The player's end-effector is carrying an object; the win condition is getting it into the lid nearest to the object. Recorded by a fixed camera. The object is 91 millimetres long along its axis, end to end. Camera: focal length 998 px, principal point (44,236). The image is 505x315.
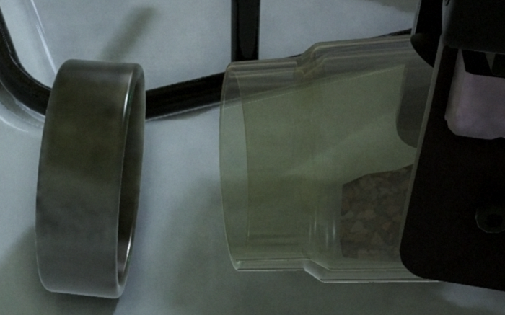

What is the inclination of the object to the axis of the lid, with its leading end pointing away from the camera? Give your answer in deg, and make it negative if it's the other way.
8
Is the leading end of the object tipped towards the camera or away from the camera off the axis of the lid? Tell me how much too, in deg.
Away, 8°
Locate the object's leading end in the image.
(234,167)
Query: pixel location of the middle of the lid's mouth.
(131,182)
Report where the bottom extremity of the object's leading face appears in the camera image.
(238,270)
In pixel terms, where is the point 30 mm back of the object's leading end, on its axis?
(409,158)
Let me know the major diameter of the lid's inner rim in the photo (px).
208 px
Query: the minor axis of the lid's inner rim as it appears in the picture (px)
19 px
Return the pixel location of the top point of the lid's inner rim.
(141,77)
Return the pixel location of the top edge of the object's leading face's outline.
(231,62)
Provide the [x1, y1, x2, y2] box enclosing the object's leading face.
[218, 62, 248, 270]
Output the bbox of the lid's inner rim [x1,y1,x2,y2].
[117, 77, 143, 285]
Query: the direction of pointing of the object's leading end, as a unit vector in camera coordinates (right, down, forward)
[-0.95, 0.03, 0.32]
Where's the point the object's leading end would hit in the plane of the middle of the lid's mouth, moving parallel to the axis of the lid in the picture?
(134,159)
